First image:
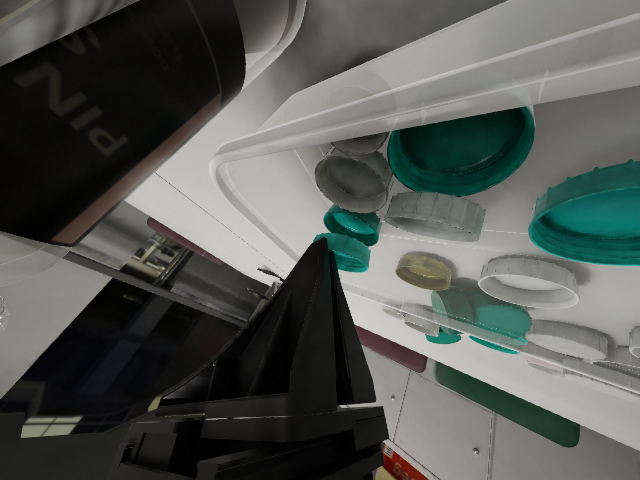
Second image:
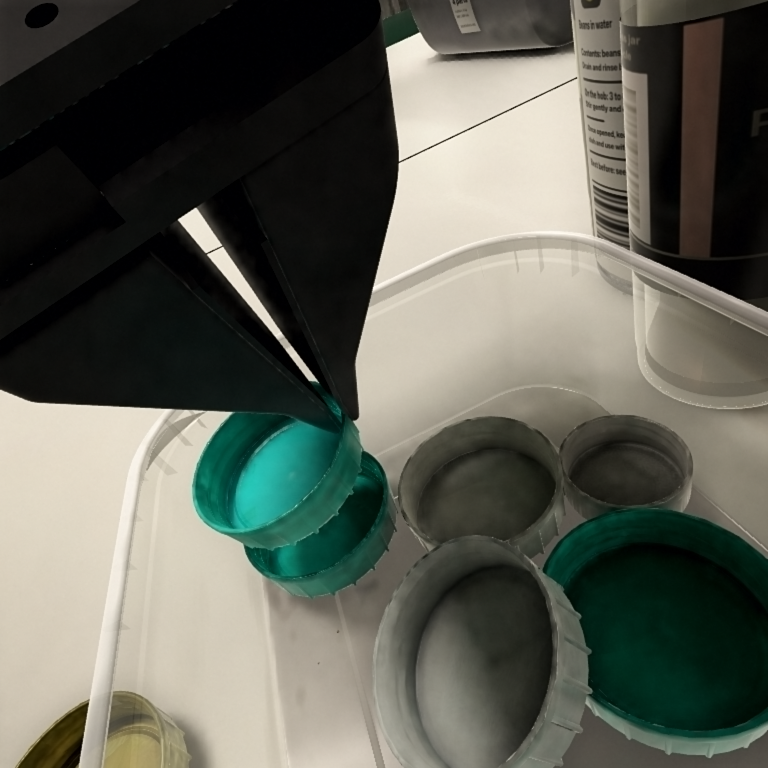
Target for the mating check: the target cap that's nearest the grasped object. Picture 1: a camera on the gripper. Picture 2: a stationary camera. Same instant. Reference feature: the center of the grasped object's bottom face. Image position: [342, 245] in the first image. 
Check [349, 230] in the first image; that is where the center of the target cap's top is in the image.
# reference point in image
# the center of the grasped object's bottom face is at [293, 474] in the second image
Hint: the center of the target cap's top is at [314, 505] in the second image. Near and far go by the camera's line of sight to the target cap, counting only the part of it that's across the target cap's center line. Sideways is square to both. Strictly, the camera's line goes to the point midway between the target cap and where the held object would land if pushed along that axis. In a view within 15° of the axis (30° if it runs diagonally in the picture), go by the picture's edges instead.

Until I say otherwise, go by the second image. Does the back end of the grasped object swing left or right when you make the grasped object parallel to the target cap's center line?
right
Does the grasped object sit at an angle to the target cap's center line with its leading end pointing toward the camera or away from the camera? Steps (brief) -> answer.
Leading end at [293, 474]
10 mm back along its center line: [271, 453]
If it were straight, that would be at [274, 447]
The difference has a component of 2.0 px toward the camera
At about 2.55 px/mm, that's 2.0 / 2.55 = 0.8 mm
Its back end leans asin(0.8 / 10) = 5° that way, so its leading end points away from the camera
Final answer: away
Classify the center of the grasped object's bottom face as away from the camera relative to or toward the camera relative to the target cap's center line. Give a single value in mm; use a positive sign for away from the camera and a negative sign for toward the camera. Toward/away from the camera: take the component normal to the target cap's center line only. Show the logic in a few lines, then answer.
The second image: leading end at [293, 474], target cap at [314, 505]
The first image: leading end at [342, 245], target cap at [349, 230]
Let g be the gap along the axis, d the offset away from the second image's camera, and s the offset to the right in the second image
s ≈ 0.0 mm
In the second image it looks 9.2 mm out along the axis: 0.72 g + 0.7 d = 9.2
In the first image it looks -0.1 mm across the axis (right is positive): -0.67 d - 0.74 s = -0.1
Solving: g = 12.6 mm, d = 0.1 mm
Final answer: 0.1
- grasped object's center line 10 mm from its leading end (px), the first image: [338, 259]
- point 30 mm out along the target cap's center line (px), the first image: [331, 267]
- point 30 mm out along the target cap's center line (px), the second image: [260, 426]
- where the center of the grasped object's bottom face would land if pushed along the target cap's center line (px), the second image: [313, 504]
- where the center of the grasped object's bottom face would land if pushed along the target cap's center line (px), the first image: [349, 230]
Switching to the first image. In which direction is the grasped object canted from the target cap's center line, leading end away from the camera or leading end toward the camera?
toward
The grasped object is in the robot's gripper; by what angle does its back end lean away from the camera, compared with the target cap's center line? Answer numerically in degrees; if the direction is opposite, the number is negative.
2
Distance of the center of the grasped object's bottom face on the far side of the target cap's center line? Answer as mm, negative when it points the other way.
0.2
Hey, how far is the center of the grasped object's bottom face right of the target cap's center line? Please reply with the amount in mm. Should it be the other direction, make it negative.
-0.1
